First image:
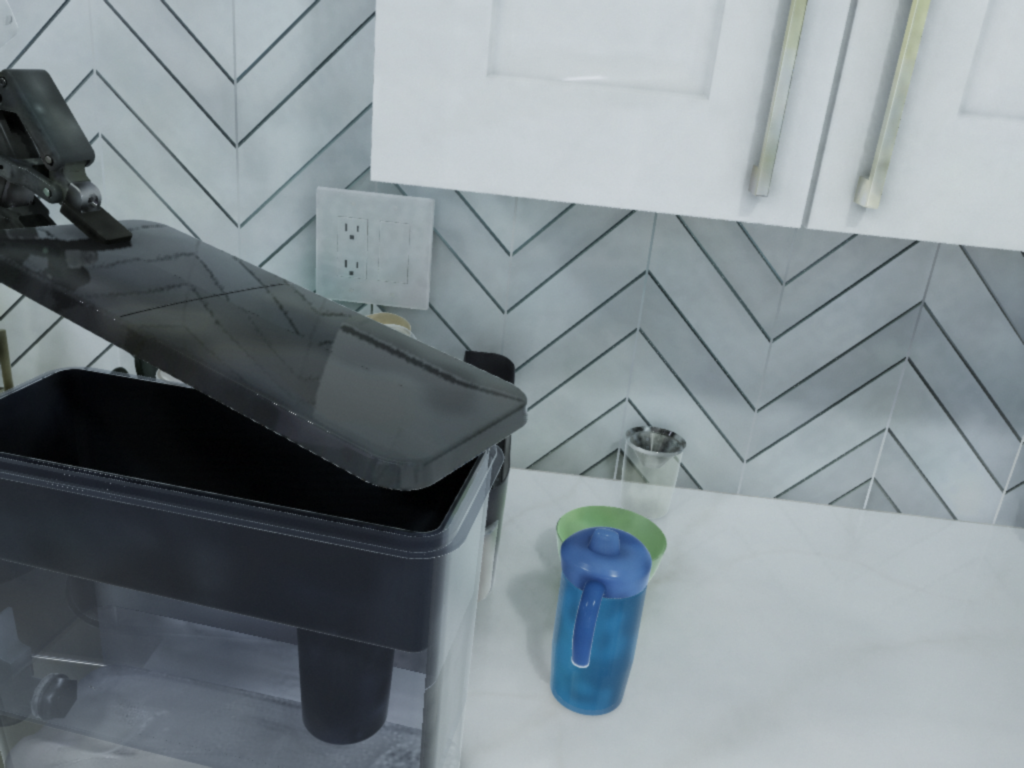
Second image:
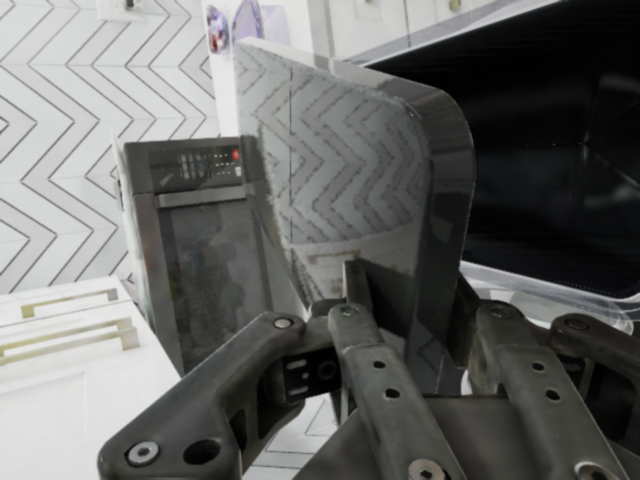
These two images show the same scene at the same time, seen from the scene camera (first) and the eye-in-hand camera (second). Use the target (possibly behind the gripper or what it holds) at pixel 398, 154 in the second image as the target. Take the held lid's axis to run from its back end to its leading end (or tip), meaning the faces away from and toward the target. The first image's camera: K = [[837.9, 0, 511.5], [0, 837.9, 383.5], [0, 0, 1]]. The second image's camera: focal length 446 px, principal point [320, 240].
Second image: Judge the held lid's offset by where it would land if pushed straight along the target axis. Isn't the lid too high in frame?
No

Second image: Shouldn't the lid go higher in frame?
Yes

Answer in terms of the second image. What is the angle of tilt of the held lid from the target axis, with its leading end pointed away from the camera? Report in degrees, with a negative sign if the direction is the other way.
-9.7

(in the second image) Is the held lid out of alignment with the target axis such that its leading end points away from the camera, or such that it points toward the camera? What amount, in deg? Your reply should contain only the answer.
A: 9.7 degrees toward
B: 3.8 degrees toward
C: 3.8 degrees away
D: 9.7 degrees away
A

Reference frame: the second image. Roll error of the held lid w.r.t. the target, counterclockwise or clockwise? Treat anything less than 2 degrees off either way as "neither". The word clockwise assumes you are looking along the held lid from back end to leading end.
clockwise

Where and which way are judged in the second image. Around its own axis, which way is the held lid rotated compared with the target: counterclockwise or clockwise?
clockwise

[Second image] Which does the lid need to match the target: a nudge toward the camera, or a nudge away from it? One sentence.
It needs a nudge toward the camera.

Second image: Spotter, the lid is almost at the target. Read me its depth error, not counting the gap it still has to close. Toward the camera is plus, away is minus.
-12.7 mm

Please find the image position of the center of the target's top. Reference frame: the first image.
[223, 438]

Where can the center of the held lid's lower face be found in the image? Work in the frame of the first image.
[247, 336]

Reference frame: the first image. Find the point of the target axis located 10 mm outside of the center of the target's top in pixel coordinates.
[222, 422]

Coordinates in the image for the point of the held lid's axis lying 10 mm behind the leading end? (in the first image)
[249, 318]

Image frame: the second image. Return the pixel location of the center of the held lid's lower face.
[302, 173]

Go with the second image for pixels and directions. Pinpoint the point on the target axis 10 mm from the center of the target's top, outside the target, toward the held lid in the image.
[385, 155]

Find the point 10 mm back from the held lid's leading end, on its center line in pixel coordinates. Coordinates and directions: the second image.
[285, 174]

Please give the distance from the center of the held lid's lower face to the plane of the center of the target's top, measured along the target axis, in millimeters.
60.9 mm

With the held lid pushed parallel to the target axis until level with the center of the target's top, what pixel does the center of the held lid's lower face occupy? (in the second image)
[386, 164]

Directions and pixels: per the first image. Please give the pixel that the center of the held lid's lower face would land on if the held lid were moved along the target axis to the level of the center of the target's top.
[249, 438]

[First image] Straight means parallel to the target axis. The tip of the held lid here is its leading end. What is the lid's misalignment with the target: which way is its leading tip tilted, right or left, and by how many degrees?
Left, 8.7 degrees

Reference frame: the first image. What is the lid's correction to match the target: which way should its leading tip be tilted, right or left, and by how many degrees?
Right, 8.7 degrees
